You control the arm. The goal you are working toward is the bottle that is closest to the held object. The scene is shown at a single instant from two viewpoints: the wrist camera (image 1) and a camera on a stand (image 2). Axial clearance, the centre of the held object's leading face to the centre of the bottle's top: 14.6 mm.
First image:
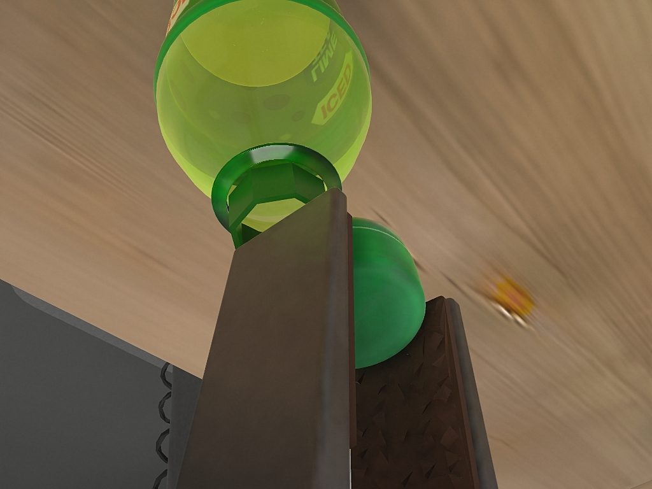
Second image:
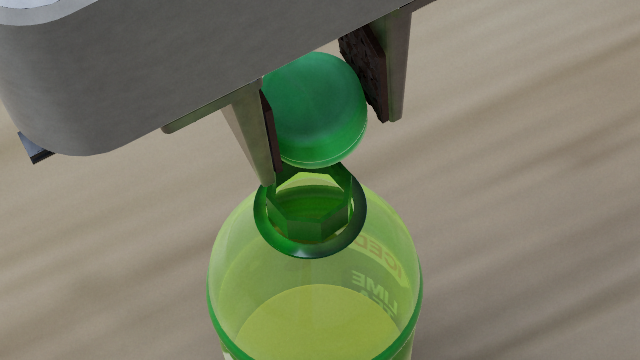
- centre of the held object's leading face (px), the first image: [343, 273]
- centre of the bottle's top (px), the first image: [282, 234]
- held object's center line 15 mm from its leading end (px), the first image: [354, 320]
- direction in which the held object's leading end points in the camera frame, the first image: [-0.12, -0.58, 0.80]
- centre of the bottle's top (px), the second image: [308, 185]
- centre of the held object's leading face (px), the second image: [315, 122]
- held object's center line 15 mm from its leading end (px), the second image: [307, 94]
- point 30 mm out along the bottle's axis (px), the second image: [305, 132]
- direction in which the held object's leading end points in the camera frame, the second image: [0.14, 0.48, 0.86]
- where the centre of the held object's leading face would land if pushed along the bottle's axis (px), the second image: [316, 148]
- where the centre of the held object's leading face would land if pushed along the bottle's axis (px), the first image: [333, 228]
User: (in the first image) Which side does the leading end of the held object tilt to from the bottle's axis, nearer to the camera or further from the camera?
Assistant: further
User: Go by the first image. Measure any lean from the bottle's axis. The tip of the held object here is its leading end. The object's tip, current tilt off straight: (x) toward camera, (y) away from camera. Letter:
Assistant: y
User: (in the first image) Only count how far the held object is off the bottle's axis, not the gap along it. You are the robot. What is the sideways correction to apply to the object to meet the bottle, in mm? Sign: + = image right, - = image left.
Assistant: -11.8 mm
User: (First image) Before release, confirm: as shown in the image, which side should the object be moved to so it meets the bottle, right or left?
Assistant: Left
